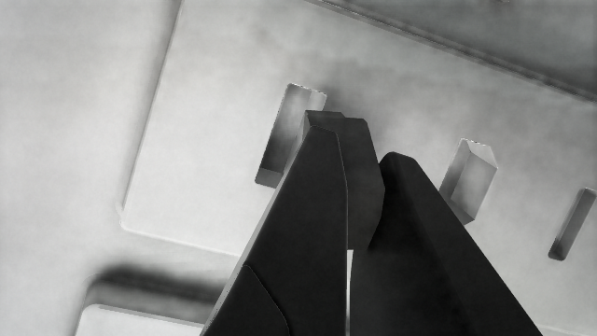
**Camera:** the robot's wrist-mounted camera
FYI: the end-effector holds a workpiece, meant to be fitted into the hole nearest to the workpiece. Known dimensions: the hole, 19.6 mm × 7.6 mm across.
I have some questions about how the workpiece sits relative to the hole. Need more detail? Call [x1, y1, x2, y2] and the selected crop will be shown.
[190, 0, 430, 240]
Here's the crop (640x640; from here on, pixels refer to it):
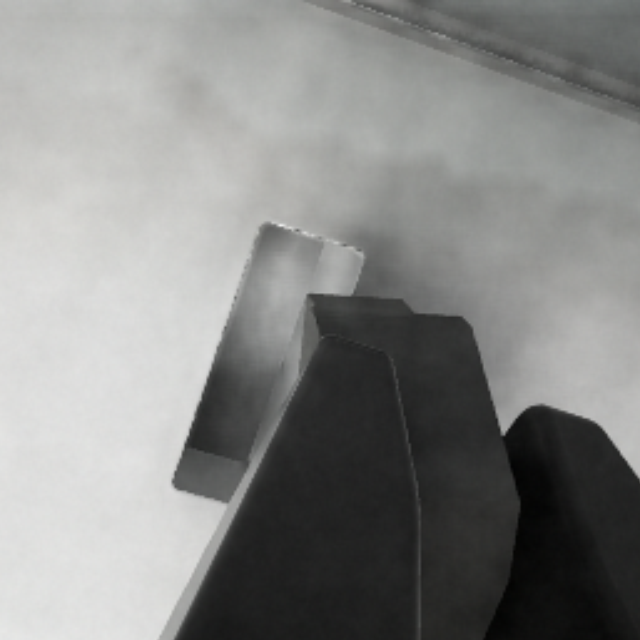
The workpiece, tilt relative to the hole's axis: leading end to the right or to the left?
right
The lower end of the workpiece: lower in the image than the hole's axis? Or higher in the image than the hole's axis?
lower
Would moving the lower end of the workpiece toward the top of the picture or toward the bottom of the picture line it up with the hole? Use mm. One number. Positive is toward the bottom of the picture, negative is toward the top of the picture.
-3.4
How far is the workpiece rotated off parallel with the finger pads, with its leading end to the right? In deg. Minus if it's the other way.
0
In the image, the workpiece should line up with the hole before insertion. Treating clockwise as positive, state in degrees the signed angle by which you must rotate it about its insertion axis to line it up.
+14°
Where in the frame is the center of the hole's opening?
[267, 371]
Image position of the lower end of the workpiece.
[340, 429]
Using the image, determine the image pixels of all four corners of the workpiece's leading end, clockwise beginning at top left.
[306, 293], [403, 299], [372, 556], [280, 553]
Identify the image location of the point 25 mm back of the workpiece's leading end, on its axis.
[422, 577]
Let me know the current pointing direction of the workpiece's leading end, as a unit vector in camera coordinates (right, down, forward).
[-0.14, -0.33, 0.93]
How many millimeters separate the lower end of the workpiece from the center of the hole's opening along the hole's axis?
3.0 mm
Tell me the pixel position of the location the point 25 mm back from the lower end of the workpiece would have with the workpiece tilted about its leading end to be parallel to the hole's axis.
[442, 573]
